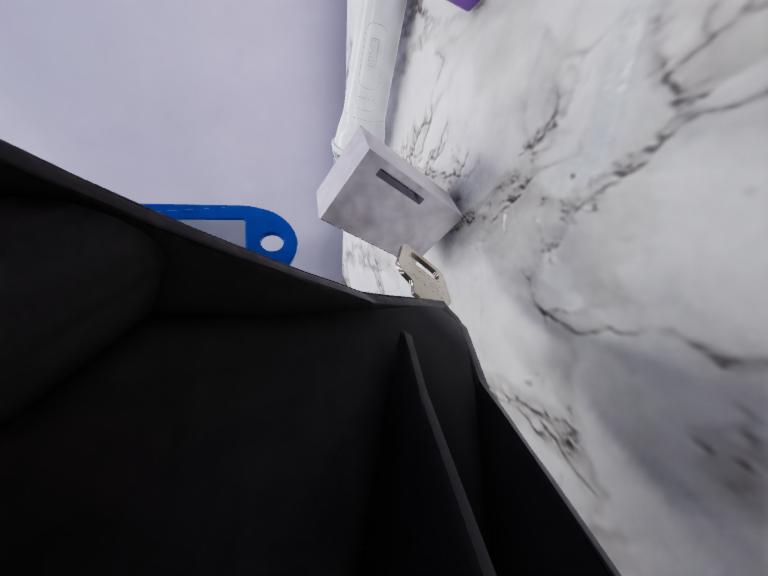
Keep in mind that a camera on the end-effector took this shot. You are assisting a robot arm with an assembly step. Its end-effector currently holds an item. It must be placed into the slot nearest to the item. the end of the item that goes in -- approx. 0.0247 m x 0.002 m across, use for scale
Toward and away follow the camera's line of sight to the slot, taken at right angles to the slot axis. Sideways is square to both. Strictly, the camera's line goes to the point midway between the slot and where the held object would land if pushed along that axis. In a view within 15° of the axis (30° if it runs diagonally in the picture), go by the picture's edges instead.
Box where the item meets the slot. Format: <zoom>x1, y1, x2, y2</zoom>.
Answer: <zoom>330, 120, 540, 330</zoom>
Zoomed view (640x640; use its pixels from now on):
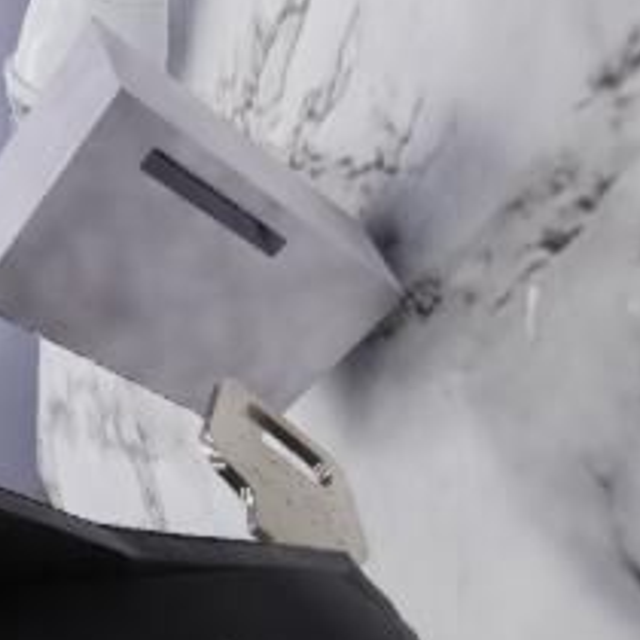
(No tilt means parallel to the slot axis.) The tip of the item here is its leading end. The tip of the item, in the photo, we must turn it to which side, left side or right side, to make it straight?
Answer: left
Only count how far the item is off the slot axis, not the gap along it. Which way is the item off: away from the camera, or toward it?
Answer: away
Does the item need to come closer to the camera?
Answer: Yes.
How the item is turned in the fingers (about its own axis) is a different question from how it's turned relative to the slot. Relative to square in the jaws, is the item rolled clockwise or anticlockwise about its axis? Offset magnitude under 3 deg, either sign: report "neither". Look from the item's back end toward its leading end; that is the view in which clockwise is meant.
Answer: neither
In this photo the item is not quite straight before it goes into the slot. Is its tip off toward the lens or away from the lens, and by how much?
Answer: Away from the lens, 15.6°
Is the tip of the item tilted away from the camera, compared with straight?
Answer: Yes
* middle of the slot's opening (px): [217, 206]
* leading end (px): [281, 423]
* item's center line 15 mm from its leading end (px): [287, 493]
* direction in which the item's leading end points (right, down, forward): [0.06, -0.61, 0.79]
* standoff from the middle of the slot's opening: 33.4 mm
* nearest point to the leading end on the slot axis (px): [284, 349]
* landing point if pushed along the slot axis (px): [219, 277]
